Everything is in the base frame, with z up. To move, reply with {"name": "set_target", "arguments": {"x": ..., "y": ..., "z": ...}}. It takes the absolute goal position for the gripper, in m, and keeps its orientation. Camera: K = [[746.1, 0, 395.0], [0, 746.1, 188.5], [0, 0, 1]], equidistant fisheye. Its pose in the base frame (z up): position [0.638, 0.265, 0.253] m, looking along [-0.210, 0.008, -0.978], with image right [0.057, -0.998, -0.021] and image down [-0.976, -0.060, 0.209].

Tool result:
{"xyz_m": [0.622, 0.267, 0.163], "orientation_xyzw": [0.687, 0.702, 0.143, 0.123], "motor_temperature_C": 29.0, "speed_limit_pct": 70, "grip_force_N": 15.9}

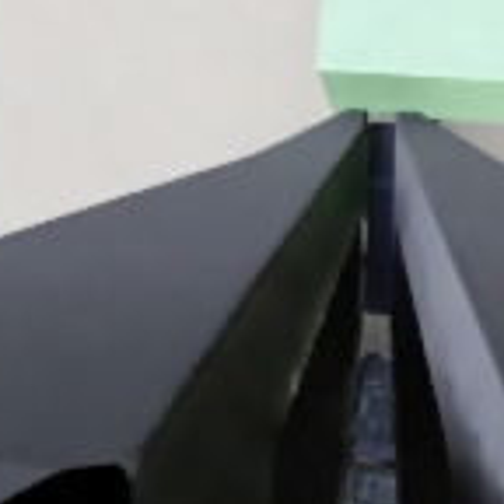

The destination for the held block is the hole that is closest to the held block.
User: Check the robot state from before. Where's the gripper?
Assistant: [0.622, 0.267, 0.163]
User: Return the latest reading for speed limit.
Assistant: 70%
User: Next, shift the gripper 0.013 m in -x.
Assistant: {"name": "set_target", "arguments": {"x": 0.609, "y": 0.267, "z": 0.163}}
